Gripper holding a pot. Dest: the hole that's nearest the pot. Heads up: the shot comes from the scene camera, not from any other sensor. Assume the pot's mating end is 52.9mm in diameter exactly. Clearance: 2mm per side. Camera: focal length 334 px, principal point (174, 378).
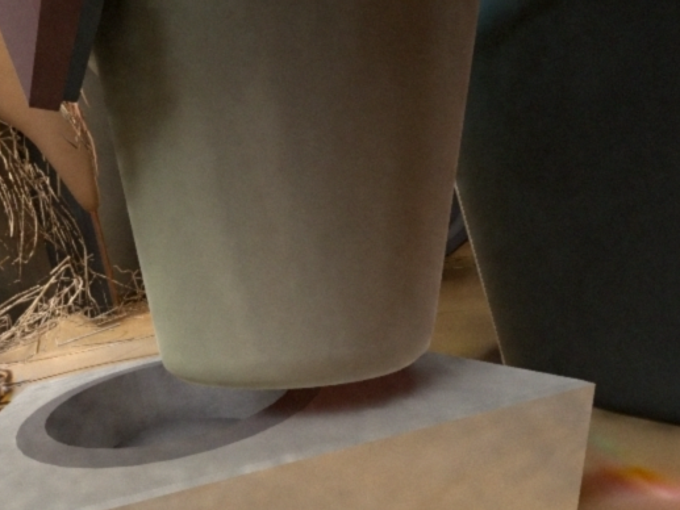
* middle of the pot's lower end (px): (281, 359)
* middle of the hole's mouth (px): (167, 388)
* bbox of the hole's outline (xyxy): [45, 355, 293, 448]
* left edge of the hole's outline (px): (56, 407)
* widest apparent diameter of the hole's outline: 253 px
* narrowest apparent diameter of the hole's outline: 77 px
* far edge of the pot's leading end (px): (262, 344)
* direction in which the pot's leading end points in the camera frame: [0.13, 0.97, 0.22]
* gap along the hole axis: 4 mm
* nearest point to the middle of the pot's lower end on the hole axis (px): (164, 373)
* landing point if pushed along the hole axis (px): (283, 376)

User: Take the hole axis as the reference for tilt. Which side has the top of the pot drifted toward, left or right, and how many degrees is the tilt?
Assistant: Right, 4°

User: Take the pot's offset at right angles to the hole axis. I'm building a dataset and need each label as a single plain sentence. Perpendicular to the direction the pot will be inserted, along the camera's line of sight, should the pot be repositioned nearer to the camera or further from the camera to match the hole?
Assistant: It should be repositioned further from the camera.

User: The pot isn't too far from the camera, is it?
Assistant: No, it isn't.

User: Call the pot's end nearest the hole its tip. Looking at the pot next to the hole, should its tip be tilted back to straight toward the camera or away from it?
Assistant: Its tip should be tilted back away from the camera.

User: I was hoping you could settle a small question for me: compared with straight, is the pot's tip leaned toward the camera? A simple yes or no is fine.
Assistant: Yes
